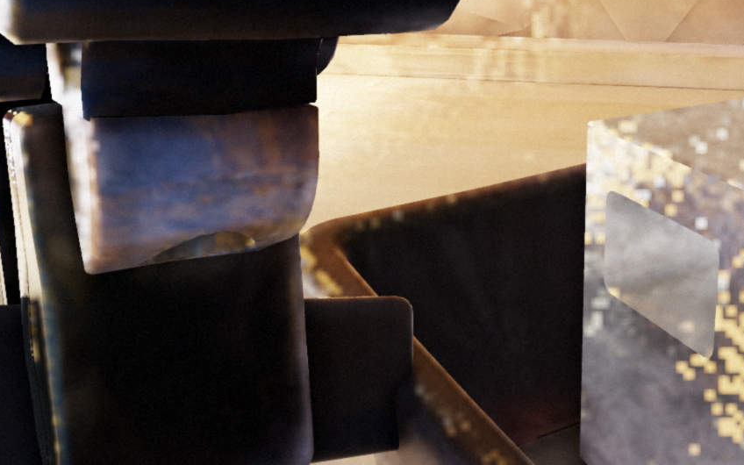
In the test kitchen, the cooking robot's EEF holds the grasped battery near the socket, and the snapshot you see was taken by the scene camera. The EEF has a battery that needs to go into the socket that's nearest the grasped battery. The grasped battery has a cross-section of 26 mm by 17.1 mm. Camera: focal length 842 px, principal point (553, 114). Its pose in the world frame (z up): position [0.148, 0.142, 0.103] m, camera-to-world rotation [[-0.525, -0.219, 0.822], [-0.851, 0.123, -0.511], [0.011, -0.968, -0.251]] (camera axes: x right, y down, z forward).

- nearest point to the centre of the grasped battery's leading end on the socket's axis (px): (364, 349)
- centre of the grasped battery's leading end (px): (365, 368)
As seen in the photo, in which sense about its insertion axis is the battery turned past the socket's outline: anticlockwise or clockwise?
anticlockwise
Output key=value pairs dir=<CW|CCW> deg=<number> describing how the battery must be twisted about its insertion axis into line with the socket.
dir=CW deg=24
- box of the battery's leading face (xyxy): [318, 296, 419, 448]
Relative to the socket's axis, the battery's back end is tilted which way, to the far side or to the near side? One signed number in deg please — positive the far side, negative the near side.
-13
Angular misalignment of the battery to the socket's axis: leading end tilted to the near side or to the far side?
far side
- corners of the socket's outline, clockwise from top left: (606, 186), (720, 245), (712, 363), (603, 288)
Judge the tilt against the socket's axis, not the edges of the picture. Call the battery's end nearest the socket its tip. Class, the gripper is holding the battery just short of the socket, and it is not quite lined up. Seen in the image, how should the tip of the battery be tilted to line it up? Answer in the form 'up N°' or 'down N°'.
up 10°
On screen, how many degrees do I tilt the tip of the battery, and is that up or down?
10°, up
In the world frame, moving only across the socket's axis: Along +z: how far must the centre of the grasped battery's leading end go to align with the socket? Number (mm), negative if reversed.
2.7
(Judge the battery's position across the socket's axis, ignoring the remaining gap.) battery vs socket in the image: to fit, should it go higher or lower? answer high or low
high
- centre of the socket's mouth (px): (655, 269)
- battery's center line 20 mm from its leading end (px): (202, 381)
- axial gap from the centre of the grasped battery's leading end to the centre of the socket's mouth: 46.1 mm
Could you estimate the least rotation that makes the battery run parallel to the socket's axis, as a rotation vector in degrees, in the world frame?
[-15, 0, -6]
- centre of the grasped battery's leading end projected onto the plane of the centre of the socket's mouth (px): (654, 285)
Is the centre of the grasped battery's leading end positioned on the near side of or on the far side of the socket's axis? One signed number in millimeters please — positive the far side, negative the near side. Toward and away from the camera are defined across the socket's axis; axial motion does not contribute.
1.6
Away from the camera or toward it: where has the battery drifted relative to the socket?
Away from it
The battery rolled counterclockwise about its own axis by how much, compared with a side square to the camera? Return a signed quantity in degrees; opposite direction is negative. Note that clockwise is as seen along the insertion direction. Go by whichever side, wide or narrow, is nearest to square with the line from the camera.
-4
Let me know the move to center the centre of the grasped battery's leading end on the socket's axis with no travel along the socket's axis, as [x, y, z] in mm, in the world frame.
[-0.2, 0.0, 2.7]
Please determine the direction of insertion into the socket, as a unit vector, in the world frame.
[0.00, -1.00, 0.00]
